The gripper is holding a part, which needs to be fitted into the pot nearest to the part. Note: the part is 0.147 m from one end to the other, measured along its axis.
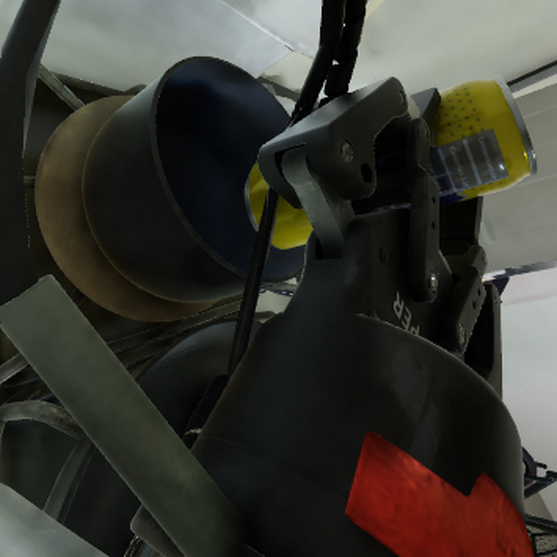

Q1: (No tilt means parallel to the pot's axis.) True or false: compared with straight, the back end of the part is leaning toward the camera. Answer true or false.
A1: false

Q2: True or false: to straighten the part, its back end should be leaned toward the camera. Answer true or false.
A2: true

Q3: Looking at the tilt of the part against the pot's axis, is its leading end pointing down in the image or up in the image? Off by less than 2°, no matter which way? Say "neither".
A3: Up

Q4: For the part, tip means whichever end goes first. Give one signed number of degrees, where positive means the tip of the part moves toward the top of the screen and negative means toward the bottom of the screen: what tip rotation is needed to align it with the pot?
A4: -5

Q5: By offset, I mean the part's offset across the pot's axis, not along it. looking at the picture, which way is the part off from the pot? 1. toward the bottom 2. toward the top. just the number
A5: 1

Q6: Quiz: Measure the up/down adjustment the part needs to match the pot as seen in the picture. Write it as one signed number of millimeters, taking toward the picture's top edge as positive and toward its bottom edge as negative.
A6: +30 mm

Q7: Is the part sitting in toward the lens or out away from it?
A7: in

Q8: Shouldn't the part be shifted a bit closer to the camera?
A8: No

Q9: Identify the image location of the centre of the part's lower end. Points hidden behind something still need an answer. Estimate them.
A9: (266,206)

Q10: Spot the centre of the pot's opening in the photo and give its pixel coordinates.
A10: (256,161)

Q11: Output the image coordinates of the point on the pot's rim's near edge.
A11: (172,193)

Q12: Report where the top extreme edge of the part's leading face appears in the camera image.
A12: (253,171)

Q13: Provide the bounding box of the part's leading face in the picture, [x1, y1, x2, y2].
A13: [243, 170, 286, 244]

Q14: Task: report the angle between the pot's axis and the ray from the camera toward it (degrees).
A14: 56°

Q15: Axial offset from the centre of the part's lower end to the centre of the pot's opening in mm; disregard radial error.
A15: 11 mm

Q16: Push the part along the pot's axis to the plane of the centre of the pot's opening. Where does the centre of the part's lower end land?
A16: (254,211)
